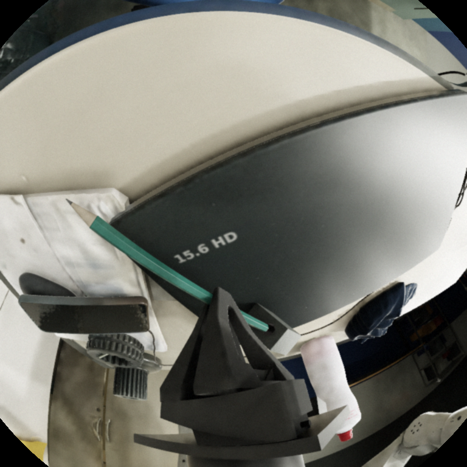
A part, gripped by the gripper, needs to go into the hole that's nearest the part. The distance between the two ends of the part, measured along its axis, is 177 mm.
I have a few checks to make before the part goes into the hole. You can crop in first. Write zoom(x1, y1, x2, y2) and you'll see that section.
zoom(230, 270, 330, 370)
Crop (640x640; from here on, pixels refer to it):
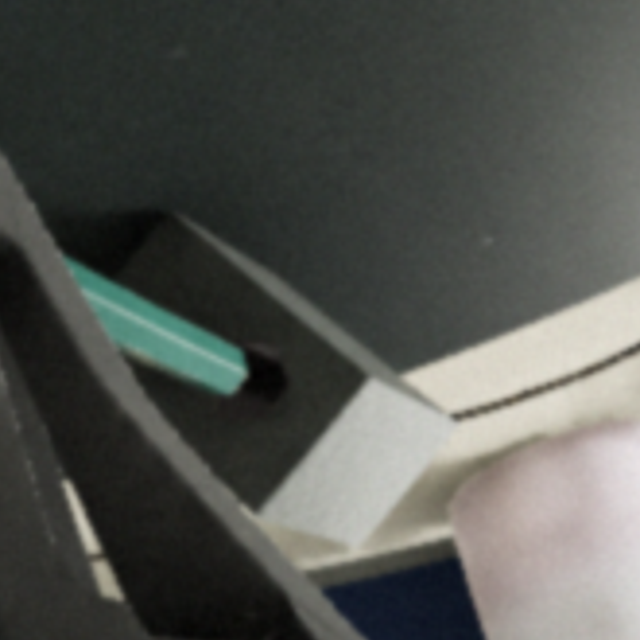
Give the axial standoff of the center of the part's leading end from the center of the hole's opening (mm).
9 mm
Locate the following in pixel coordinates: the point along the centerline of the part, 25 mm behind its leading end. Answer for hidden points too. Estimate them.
(131, 325)
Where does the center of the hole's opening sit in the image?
(249, 380)
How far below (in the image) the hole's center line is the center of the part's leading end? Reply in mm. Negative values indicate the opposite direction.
0
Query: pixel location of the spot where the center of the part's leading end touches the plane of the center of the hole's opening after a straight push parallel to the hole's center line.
(257, 386)
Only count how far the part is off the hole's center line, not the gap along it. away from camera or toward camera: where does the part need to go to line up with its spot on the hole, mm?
away from camera, 2 mm
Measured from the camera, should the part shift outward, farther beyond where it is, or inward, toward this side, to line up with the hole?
Outward
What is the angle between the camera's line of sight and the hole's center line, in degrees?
32.3°
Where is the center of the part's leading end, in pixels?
(227, 372)
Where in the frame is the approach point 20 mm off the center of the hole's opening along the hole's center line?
(179, 346)
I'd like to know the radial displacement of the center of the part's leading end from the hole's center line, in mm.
2 mm
